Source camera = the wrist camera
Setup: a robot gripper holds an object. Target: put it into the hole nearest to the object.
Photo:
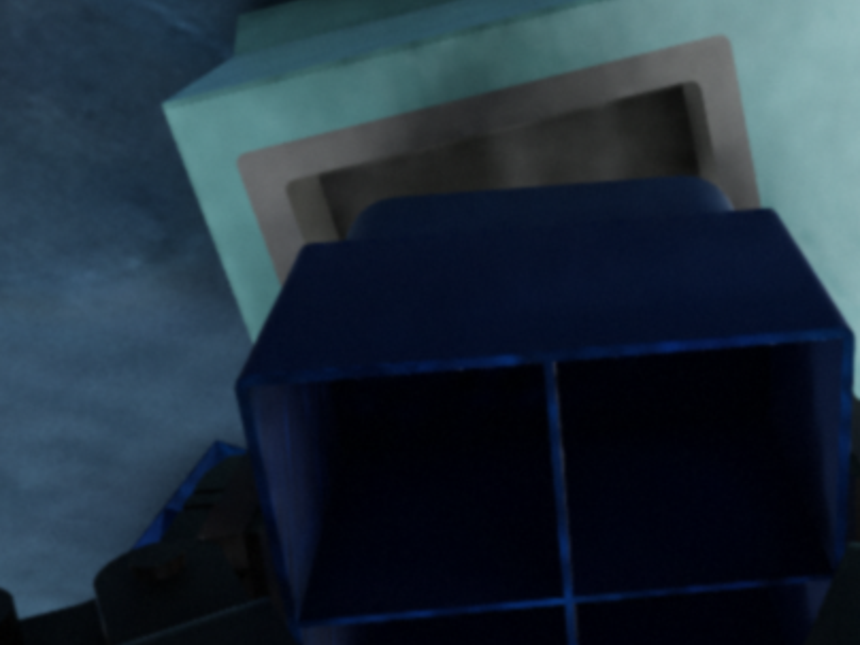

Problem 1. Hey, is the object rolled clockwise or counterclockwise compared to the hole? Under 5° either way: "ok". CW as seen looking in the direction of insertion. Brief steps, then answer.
Across its leading end, its midline runs from [367, 376] to [735, 346]
Matched to the hole, that would run from [374, 403] to [733, 318]
So it's rolled about 10° clockwise
=> clockwise

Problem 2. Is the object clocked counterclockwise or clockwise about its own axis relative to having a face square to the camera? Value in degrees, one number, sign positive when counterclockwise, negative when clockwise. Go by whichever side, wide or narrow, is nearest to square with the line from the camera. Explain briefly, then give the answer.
Across its leading end, its midline runs from [367, 376] to [735, 346]
Square to the camera, that would run from [367, 374] to [735, 348]
So it's rolled about 1° counterclockwise
=> 1

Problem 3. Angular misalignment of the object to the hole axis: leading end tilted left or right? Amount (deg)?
1° right

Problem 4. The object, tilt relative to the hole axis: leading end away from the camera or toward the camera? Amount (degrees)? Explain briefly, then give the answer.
If it were straight, the object would be seen about 24° from end-on
It's seen about 27° from end-on
Its rear end leans 27 - 24 = 3° away from the camera, so its leading end points toward the camera
=> 3° toward

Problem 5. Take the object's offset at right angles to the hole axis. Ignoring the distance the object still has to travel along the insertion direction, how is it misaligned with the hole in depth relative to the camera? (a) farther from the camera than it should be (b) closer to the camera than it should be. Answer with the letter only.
a

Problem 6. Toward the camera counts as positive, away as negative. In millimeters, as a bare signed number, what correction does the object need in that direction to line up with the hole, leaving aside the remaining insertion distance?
5.1
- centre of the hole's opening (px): [543, 323]
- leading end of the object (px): [552, 361]
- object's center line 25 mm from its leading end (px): [558, 442]
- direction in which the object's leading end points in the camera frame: [-0.07, -0.41, 0.91]
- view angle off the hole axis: 22°
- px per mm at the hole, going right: 6.1
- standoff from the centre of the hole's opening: 4.3 mm
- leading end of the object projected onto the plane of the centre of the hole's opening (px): [551, 350]
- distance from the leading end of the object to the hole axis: 5.2 mm
